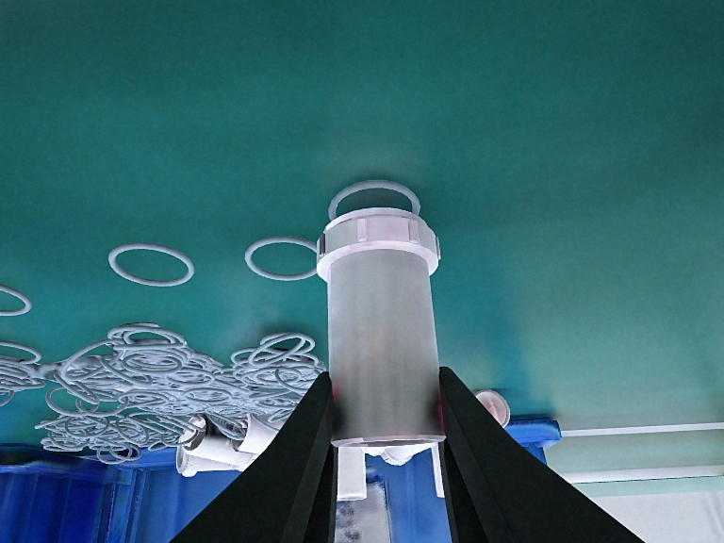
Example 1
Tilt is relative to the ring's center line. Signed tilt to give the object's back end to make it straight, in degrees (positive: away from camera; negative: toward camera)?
-6.9°
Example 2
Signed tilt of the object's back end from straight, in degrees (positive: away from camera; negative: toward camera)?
+6.9°
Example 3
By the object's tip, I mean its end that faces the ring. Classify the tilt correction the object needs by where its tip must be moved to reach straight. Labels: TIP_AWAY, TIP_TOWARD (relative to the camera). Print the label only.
TIP_AWAY
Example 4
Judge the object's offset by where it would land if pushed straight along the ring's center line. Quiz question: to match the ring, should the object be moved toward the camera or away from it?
Away from it
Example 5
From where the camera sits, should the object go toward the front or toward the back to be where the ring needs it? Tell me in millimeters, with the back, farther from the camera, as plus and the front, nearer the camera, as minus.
+2 mm
